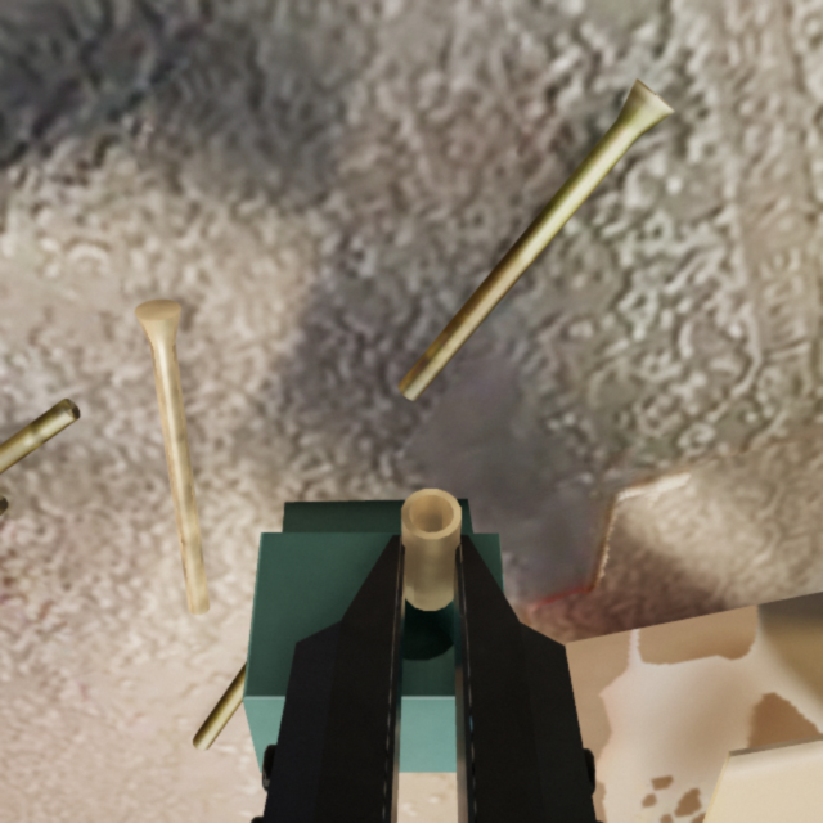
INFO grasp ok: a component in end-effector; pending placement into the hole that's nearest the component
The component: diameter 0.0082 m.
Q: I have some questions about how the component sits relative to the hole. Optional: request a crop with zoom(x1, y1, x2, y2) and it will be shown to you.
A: zoom(260, 470, 550, 760)
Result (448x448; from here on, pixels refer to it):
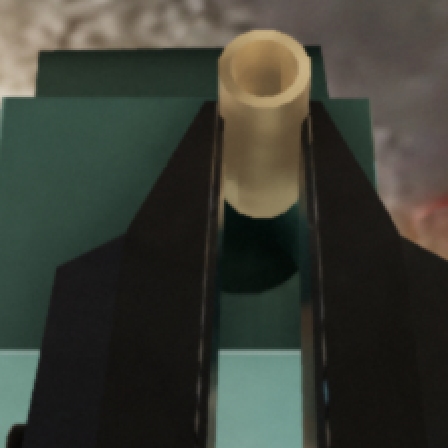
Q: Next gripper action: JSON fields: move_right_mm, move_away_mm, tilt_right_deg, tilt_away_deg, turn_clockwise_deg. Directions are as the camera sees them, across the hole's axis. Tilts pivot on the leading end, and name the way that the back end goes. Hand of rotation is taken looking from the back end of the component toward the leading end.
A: {"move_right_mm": -1.6, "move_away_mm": -4.3, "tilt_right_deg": 1, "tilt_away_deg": 3, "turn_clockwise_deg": 0}
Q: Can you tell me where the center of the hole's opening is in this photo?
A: (242, 231)
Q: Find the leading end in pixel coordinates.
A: (261, 180)
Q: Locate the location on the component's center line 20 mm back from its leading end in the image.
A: (264, 72)
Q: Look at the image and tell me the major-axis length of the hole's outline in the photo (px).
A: 140 px
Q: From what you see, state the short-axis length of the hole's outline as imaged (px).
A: 123 px
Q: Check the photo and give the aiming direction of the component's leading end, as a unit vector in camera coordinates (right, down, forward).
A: [0.00, 0.63, 0.78]
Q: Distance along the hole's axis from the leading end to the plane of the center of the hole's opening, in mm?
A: 2.7 mm
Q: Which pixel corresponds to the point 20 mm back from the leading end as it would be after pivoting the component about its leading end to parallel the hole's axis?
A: (269, 64)
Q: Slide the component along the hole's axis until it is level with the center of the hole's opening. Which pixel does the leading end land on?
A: (260, 194)
